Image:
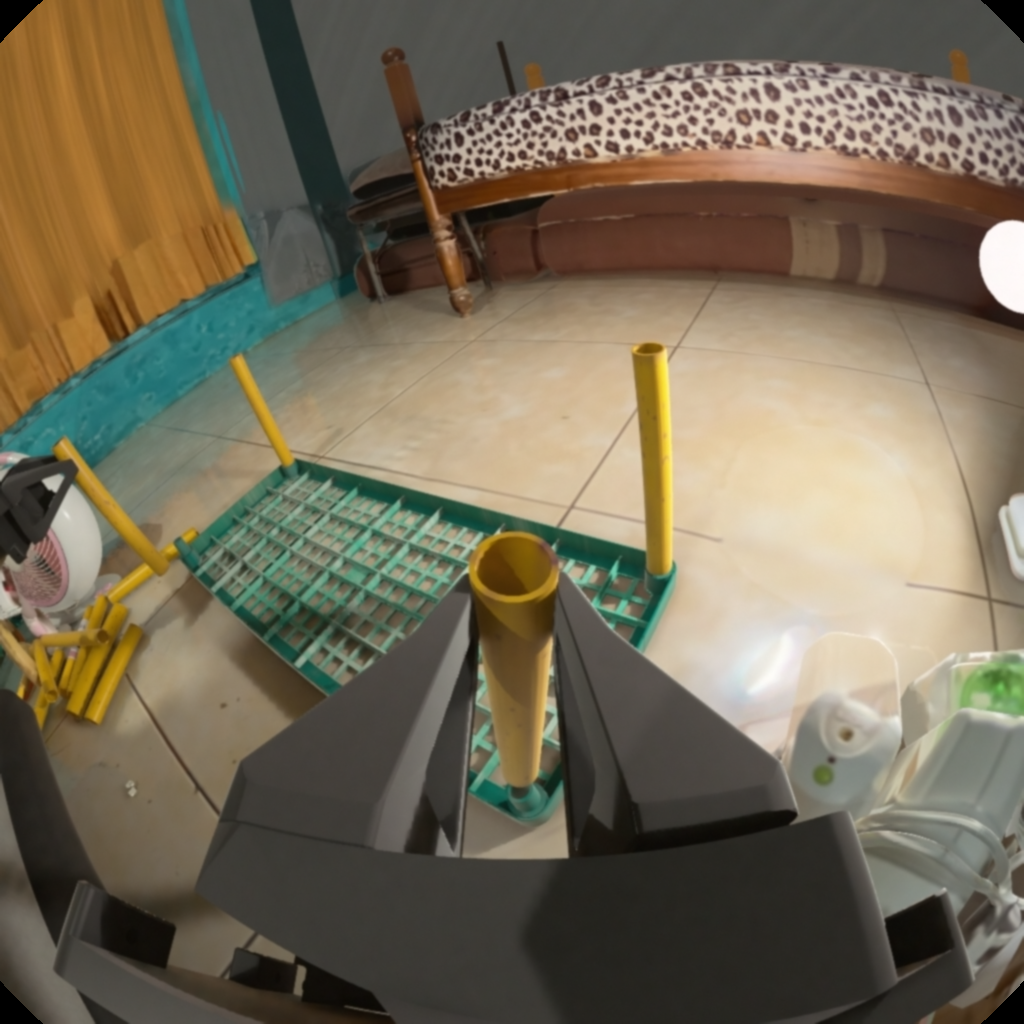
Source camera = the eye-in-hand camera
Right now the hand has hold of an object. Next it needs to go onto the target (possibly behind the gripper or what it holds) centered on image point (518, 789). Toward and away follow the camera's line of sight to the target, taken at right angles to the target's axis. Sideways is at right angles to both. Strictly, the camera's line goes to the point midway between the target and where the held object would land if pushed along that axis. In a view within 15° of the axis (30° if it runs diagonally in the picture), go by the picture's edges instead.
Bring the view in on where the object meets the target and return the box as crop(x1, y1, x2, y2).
crop(450, 720, 560, 830)
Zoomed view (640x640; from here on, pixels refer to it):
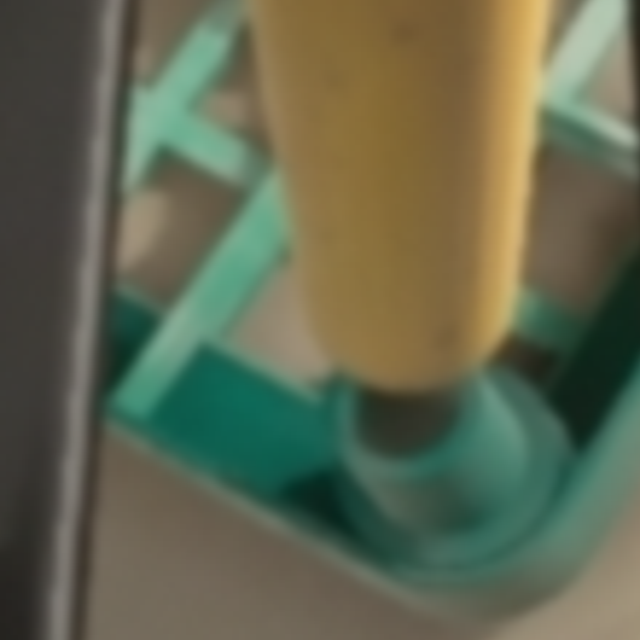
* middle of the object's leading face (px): [407, 291]
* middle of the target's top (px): [401, 402]
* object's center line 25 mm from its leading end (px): [405, 222]
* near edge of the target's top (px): [445, 464]
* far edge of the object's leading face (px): [350, 208]
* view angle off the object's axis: 14°
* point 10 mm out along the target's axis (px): [378, 373]
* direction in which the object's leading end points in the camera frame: [0.02, 0.71, 0.71]
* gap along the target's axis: 11.5 mm
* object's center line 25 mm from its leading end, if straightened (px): [346, 200]
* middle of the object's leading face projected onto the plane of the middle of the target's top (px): [431, 328]
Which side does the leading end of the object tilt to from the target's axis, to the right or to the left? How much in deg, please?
7° left
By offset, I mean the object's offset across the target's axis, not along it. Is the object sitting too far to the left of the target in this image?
No
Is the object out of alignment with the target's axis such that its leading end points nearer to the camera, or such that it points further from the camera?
further
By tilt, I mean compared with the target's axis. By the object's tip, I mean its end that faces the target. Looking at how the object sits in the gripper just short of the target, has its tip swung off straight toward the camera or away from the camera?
Its tip has swung 10° away from the camera.
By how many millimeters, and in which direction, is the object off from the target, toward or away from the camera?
4.8 mm away from the camera
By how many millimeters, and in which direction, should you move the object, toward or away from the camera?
4.8 mm toward the camera
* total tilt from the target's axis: 12°
